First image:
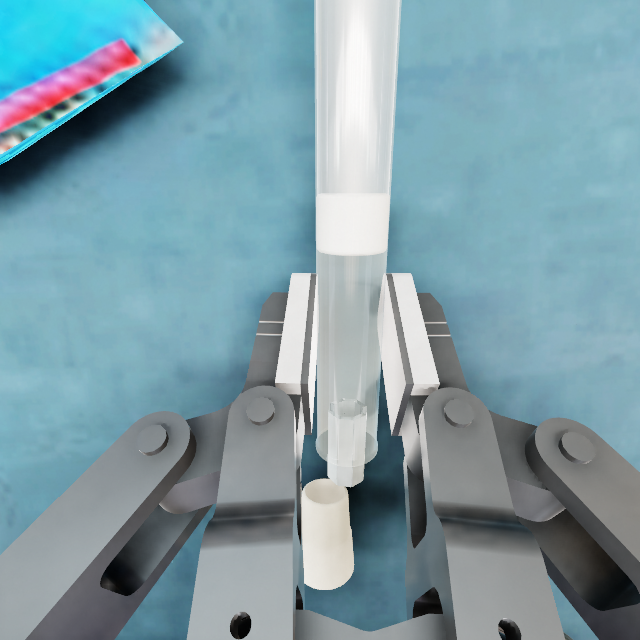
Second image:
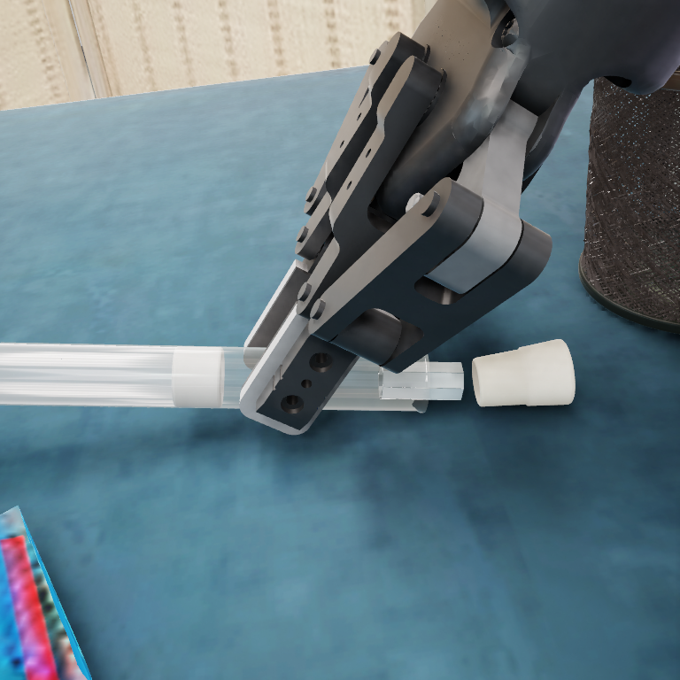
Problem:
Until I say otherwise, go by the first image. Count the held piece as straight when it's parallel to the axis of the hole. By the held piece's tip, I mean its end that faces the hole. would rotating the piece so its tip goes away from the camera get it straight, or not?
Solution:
no

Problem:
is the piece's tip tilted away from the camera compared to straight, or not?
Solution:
yes

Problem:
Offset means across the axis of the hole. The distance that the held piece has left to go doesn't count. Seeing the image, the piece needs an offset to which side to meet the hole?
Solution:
The left

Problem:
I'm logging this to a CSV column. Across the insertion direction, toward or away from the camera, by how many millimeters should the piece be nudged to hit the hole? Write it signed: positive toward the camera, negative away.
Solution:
3.9
